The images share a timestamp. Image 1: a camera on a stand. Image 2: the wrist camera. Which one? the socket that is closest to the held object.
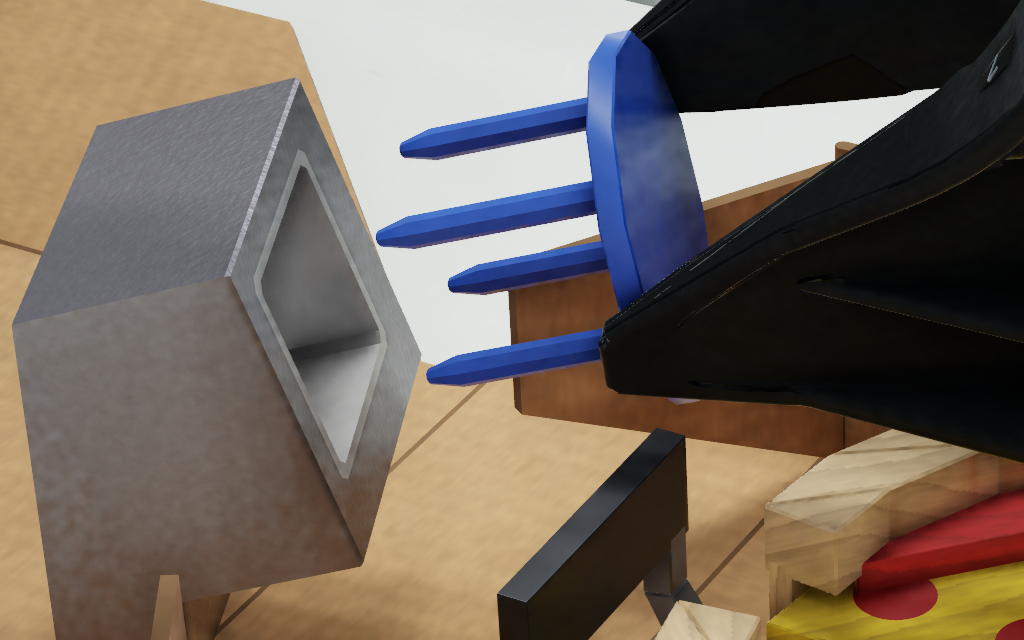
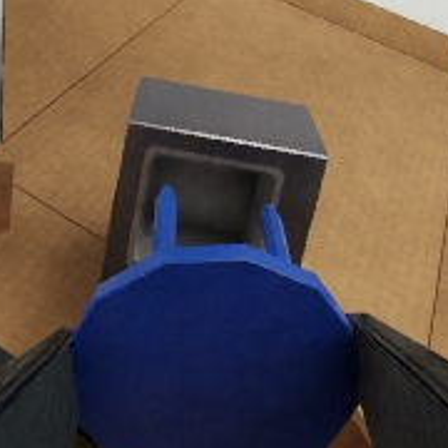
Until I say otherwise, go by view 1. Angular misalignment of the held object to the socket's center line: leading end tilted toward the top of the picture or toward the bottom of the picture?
Up
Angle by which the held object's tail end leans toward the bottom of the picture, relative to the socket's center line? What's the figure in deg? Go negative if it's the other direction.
2
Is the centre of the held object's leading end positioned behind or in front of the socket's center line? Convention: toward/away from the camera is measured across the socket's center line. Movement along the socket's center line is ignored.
In front
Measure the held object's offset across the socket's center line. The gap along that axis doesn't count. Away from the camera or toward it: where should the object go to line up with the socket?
Away from it
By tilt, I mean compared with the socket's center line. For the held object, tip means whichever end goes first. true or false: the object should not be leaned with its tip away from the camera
false
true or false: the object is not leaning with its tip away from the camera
true
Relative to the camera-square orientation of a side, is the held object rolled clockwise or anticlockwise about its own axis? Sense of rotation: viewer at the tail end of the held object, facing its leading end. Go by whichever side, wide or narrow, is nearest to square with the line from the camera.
Anticlockwise
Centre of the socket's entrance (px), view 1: [322, 313]
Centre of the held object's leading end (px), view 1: [414, 263]
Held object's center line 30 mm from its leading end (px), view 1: [612, 225]
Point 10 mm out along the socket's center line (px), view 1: [385, 299]
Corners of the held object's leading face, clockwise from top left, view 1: [399, 138], [452, 288], [429, 389], [373, 236]
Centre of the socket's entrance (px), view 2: [203, 219]
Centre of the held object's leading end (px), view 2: [207, 240]
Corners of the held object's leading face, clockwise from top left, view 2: [162, 183], [274, 202], [249, 295], [142, 277]
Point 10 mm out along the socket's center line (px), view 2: [203, 242]
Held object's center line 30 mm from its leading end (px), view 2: [211, 345]
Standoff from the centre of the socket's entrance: 16.4 mm
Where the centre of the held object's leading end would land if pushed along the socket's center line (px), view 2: [206, 203]
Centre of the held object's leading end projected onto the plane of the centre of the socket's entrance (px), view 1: [310, 286]
